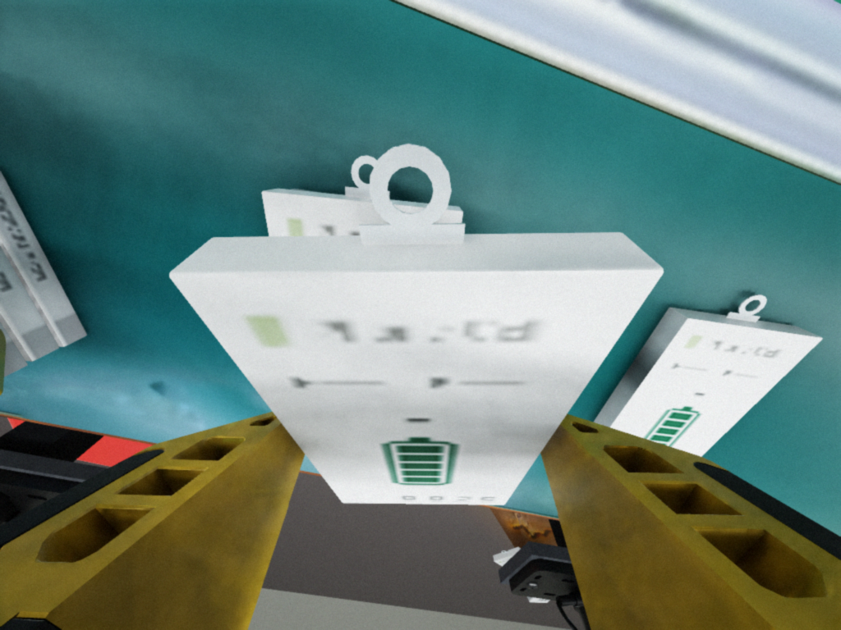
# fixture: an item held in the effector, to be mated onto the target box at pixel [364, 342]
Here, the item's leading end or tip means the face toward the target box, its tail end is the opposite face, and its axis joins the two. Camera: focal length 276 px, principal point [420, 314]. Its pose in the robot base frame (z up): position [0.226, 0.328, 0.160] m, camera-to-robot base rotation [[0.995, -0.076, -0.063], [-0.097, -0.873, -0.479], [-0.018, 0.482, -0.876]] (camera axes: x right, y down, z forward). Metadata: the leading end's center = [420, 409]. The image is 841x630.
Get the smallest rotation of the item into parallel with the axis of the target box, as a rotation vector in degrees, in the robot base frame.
[-14, 1, 0]
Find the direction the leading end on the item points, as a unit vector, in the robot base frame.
[0.02, 0.24, -0.97]
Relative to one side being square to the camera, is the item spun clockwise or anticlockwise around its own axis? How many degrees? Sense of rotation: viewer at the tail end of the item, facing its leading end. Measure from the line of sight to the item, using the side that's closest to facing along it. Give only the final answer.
Anticlockwise, 2°
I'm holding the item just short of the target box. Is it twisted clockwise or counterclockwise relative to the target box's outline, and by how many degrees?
Counterclockwise, 6 degrees.
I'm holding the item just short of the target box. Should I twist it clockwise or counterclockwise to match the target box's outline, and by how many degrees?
Clockwise, 6 degrees.
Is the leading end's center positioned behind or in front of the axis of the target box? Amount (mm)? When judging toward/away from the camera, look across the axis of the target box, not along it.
In front, 8.4 mm
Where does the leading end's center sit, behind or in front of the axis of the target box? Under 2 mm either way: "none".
In front
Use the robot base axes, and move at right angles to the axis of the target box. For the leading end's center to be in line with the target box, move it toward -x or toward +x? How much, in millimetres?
-x, 29.0 mm
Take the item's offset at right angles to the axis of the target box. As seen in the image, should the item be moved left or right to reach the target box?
Left
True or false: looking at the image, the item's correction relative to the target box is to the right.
False
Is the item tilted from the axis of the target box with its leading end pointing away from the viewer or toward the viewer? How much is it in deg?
Toward, 13°
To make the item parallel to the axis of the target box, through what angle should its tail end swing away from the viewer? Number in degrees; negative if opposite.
-13
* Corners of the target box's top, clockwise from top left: [259, 189], [464, 210], [428, 436], [300, 426]
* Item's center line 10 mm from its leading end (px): [420, 438]
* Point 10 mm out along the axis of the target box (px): [360, 354]
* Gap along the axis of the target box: 44.7 mm
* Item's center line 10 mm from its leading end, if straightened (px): [419, 433]
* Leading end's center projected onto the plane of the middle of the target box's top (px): [422, 338]
